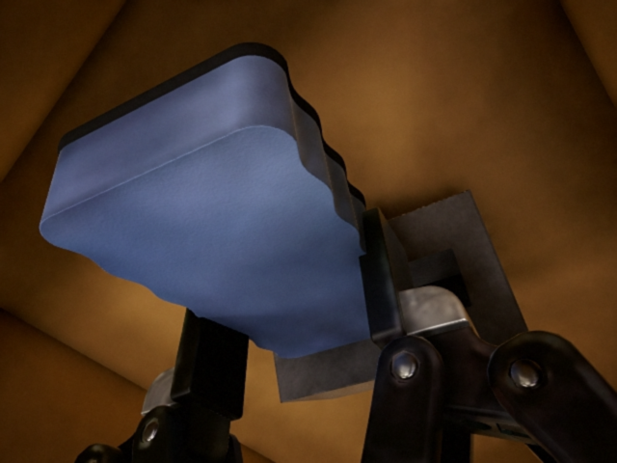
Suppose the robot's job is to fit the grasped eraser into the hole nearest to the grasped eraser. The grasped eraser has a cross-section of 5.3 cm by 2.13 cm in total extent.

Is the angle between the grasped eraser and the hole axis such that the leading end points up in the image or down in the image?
down
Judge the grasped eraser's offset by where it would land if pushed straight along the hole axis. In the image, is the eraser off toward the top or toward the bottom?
Bottom
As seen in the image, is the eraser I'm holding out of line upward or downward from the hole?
downward
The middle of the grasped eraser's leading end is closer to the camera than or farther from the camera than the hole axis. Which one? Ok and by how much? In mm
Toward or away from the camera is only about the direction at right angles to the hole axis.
11.4 mm farther
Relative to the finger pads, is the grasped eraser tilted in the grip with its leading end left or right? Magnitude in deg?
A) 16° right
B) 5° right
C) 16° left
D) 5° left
D
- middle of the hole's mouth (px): (391, 297)
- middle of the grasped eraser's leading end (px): (345, 316)
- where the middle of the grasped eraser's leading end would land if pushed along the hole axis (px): (350, 318)
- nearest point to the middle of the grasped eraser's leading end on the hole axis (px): (386, 295)
